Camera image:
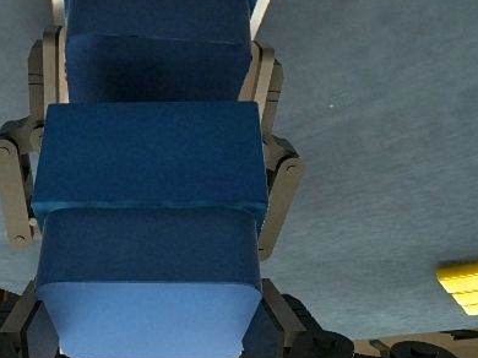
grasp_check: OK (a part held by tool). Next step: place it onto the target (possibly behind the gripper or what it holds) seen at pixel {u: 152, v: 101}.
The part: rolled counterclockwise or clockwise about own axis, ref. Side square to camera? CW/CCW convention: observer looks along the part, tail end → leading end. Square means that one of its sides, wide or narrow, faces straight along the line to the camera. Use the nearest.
counterclockwise
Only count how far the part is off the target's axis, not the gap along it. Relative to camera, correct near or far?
Near
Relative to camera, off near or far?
Far
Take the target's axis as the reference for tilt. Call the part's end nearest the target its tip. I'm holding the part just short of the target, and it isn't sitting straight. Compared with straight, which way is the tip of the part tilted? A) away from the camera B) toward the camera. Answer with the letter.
A
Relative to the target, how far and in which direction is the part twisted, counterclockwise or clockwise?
It's twisted 6.3° counterclockwise.
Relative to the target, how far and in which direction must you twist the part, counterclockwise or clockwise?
Twist it 6.3° clockwise.
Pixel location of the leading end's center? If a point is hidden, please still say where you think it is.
[153, 171]
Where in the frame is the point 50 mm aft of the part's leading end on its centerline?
[150, 300]
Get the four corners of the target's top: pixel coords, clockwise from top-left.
[61, 30], [259, 44], [218, 152], [72, 144]
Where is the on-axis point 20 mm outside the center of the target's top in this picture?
[151, 150]
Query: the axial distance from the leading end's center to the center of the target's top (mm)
23.0 mm
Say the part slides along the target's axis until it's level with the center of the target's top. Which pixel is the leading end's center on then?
[153, 117]
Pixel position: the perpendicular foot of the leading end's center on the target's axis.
[151, 157]
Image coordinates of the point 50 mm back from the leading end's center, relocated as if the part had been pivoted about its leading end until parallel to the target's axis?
[150, 309]
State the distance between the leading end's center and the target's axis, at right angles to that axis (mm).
9.1 mm
